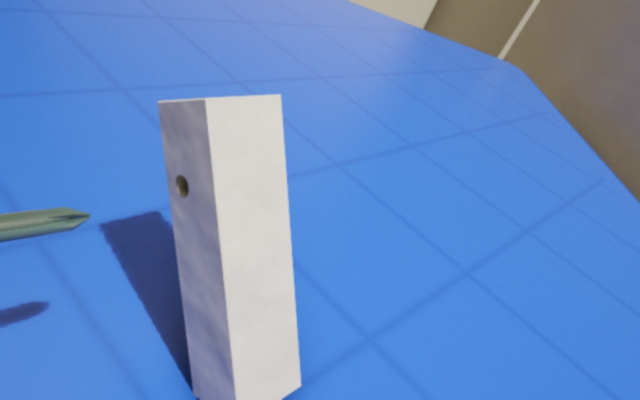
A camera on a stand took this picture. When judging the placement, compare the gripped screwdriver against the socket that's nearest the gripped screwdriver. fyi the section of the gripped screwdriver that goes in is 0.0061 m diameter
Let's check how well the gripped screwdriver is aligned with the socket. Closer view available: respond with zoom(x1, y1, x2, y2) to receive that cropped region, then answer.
zoom(0, 60, 260, 320)
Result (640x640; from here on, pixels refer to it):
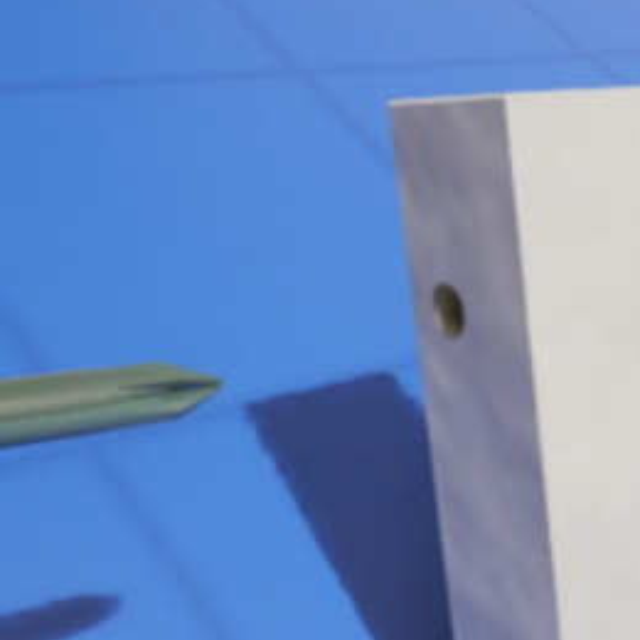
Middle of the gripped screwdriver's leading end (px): (219, 383)
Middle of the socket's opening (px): (447, 311)
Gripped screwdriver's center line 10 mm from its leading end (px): (114, 398)
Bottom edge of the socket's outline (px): (454, 340)
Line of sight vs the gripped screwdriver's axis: 65°
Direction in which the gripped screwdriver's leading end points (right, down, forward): [0.63, -0.12, 0.77]
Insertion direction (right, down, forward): [0.67, -0.19, 0.71]
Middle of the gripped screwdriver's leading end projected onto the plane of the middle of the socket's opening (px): (460, 332)
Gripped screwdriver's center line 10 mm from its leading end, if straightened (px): (112, 406)
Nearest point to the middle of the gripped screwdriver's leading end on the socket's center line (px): (206, 358)

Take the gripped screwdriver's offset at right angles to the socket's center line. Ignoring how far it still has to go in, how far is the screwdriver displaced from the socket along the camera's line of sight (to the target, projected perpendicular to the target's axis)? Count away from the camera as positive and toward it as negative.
-2 mm

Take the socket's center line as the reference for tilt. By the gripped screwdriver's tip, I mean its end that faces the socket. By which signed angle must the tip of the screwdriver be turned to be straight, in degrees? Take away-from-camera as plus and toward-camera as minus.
-5°

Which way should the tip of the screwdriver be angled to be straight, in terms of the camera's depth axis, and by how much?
Toward the camera, 5°
